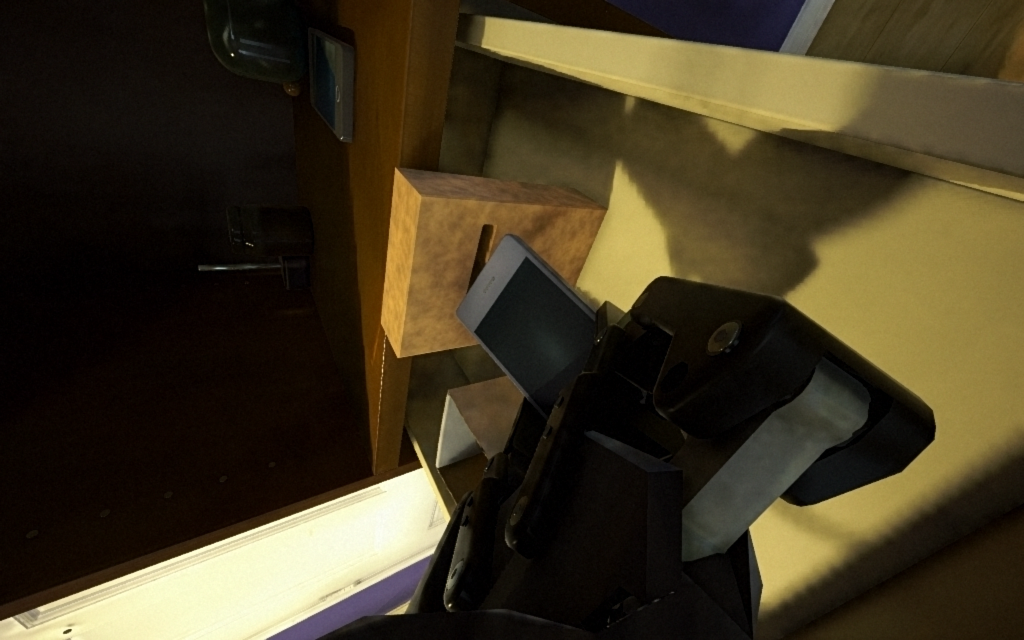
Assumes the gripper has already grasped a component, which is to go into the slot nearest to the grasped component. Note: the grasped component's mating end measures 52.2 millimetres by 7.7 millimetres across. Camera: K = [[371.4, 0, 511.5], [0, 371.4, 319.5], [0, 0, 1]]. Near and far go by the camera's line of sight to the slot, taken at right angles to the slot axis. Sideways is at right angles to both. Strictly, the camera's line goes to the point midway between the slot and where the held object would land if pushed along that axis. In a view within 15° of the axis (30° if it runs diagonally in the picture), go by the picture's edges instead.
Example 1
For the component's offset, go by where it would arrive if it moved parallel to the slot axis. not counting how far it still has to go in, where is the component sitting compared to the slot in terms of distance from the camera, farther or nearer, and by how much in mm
nearer, 9.0 mm
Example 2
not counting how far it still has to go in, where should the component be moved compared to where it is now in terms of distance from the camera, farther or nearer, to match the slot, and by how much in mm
farther, 9.0 mm
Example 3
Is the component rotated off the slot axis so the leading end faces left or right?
Left
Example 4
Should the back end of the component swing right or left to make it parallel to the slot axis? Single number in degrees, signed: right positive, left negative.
-3
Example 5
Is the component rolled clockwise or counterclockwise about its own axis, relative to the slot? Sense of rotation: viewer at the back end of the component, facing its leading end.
Clockwise
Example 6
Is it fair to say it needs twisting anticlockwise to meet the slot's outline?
Yes
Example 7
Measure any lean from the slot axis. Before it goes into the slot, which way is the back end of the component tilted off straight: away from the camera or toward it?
The back end is tilted 18° away from the camera.
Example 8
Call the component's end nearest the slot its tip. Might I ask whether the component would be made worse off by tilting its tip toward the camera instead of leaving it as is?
Yes
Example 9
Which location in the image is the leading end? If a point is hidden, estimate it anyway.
(482, 274)
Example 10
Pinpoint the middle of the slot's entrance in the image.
(478, 270)
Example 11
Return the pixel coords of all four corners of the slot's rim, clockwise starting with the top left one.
(483, 224), (497, 224), (475, 308), (462, 310)
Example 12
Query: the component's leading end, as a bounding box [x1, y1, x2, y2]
[453, 231, 514, 311]
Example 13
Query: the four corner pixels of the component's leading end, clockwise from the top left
(505, 231), (514, 233), (462, 311), (453, 311)
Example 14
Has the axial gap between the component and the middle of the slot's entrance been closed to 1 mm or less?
No
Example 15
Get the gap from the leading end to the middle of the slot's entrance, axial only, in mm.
13.8 mm
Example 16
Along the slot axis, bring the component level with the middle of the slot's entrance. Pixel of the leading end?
(470, 260)
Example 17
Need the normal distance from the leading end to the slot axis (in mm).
9.0 mm
